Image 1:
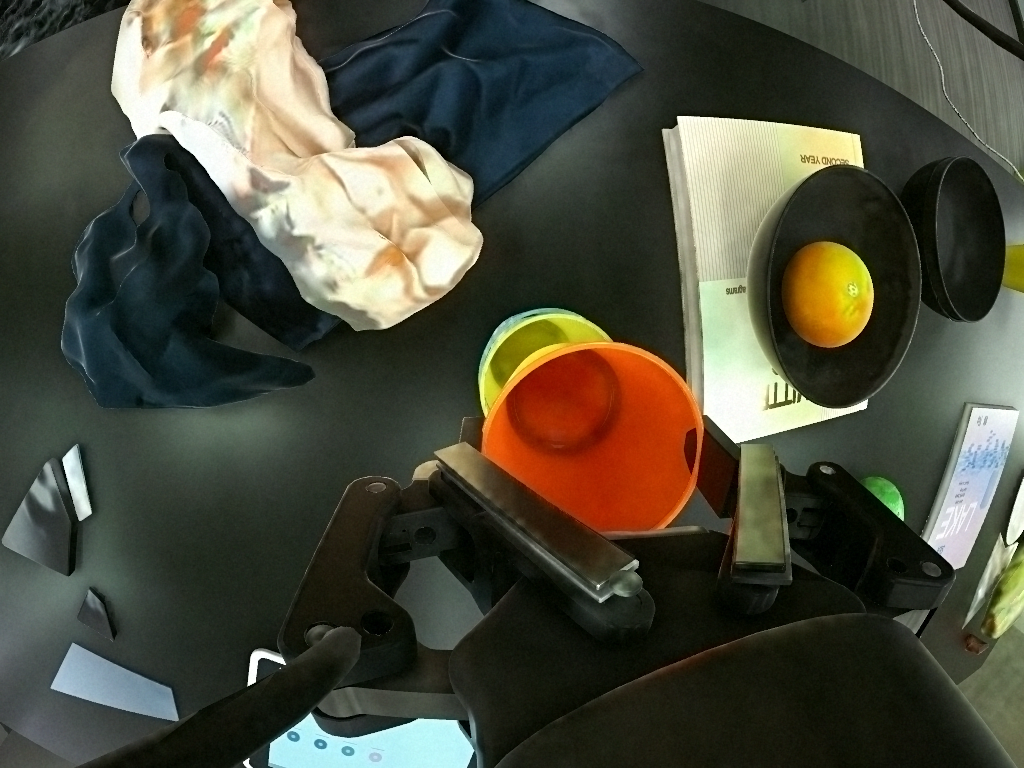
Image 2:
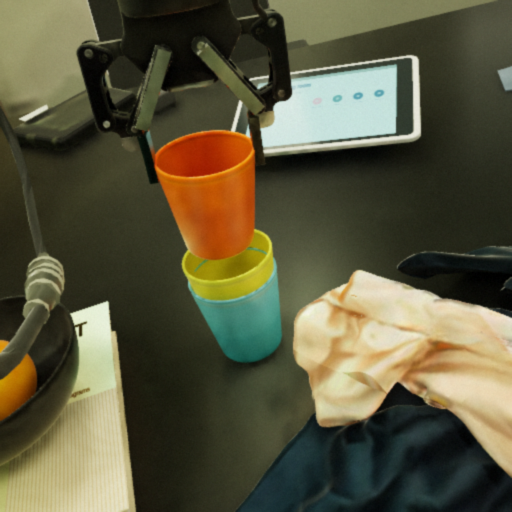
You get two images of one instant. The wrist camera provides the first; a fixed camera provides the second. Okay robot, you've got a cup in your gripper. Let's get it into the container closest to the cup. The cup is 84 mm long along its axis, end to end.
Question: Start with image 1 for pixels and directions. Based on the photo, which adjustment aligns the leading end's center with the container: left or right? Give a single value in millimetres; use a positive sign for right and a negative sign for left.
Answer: -2.1
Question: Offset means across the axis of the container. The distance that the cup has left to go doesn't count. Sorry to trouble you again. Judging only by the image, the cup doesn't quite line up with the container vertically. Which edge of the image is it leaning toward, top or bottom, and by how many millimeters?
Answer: Bottom, 2.9 mm
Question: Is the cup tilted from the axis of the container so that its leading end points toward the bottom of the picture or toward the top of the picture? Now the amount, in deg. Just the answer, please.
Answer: Down, 2 degrees
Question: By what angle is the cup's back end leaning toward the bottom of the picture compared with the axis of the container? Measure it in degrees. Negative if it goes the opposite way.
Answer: -2
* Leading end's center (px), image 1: (563, 399)
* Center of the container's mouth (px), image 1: (555, 389)
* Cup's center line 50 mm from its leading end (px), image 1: (579, 429)
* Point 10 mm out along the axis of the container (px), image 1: (559, 394)
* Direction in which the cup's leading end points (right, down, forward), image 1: [-0.03, -0.20, 0.98]
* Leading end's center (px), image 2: (221, 242)
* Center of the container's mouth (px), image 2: (226, 253)
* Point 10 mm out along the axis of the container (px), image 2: (223, 243)
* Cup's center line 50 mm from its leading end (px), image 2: (211, 191)
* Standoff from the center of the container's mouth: 9.4 mm
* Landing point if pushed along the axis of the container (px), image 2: (223, 251)
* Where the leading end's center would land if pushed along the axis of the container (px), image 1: (559, 394)
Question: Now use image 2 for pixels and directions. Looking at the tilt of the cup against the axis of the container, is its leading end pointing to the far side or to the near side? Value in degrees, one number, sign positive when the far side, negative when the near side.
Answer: +3
